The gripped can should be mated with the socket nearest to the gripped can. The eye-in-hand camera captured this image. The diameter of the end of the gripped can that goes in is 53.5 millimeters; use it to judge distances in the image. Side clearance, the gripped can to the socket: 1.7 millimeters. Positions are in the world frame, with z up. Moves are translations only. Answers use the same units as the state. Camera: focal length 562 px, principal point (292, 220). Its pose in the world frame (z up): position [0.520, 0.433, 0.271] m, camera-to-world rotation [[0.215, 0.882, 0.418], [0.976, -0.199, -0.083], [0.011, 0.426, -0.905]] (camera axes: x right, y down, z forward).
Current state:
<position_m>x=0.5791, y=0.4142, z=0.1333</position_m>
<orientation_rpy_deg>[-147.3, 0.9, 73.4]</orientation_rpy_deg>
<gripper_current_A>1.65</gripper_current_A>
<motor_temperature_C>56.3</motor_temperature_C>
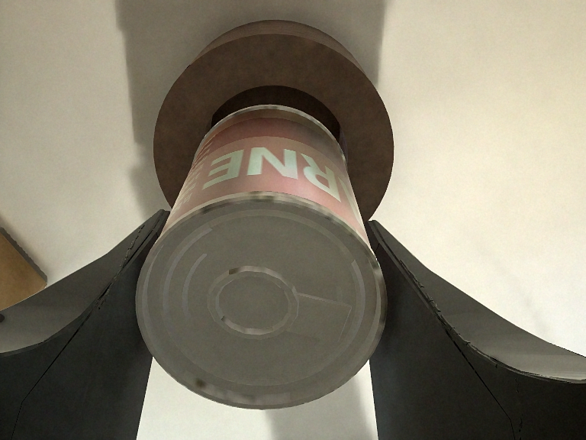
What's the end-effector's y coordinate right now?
0.4142 m
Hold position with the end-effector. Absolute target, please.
x=0.5791, y=0.4142, z=0.1333
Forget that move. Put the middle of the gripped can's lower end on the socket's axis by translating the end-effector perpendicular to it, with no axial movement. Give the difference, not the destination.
x=0.0011, y=0.0006, z=0.0000
